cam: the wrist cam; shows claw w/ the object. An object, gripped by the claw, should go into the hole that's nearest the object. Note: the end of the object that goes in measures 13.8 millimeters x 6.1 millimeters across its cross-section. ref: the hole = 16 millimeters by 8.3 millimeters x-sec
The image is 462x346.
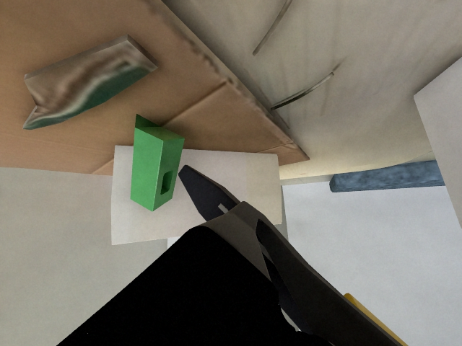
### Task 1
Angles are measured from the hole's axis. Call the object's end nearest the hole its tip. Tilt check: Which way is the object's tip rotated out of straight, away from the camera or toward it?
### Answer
The tip is rotated 2° away from the camera.
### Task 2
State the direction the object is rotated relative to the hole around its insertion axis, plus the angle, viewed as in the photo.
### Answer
clockwise, 16°
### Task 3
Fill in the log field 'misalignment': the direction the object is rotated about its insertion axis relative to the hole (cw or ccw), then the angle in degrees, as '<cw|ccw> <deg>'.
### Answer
cw 16
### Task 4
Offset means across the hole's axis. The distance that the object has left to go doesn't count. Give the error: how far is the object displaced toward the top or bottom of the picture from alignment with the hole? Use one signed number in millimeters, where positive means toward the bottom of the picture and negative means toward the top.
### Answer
-11.3 mm
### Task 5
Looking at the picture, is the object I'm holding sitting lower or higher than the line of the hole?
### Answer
higher
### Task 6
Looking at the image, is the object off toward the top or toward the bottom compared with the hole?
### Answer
It's off toward the top of the image.
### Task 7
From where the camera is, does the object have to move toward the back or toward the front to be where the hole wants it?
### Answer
back
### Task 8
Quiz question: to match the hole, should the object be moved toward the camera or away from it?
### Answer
Away from it
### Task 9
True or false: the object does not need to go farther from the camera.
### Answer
False
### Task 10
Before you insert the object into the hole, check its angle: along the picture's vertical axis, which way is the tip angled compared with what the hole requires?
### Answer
Up
